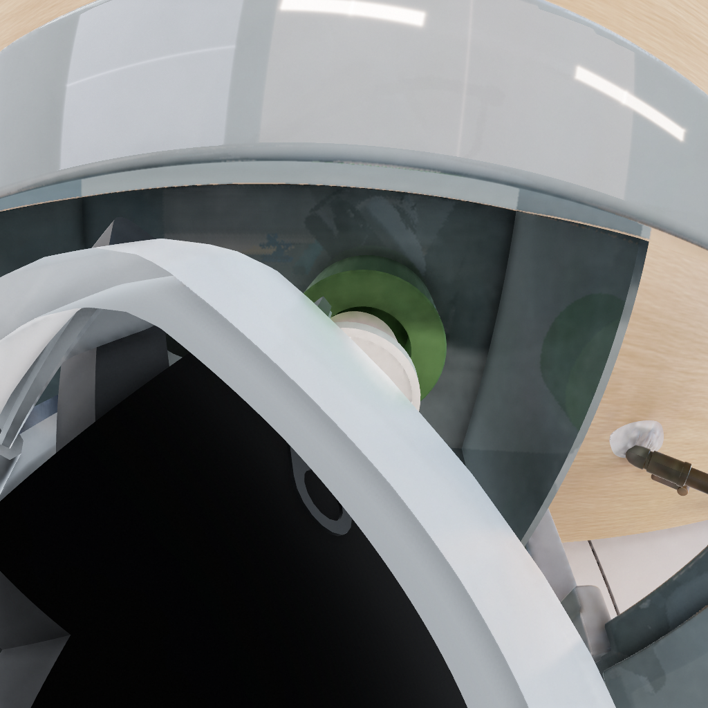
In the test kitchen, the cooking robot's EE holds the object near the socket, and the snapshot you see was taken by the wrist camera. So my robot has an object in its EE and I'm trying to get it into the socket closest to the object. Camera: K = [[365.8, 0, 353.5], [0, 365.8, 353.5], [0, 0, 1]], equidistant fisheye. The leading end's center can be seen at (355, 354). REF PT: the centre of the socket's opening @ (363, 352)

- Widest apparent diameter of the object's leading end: 88 px
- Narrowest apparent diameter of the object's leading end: 82 px
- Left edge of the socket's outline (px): (316, 344)
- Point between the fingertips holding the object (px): (345, 386)
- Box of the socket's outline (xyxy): [316, 306, 411, 393]
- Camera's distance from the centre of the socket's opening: 19.2 cm
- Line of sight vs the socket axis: 25°
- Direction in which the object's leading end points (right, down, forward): [0.08, -0.34, 0.94]
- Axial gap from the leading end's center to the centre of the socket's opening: 10 mm
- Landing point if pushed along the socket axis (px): (356, 346)
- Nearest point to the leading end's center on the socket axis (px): (362, 360)
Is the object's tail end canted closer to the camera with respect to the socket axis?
Yes
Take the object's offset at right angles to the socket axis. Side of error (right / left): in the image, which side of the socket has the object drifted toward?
Left
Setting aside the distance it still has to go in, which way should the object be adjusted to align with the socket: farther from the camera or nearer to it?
Farther
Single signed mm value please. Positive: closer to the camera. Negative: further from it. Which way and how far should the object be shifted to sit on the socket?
-3
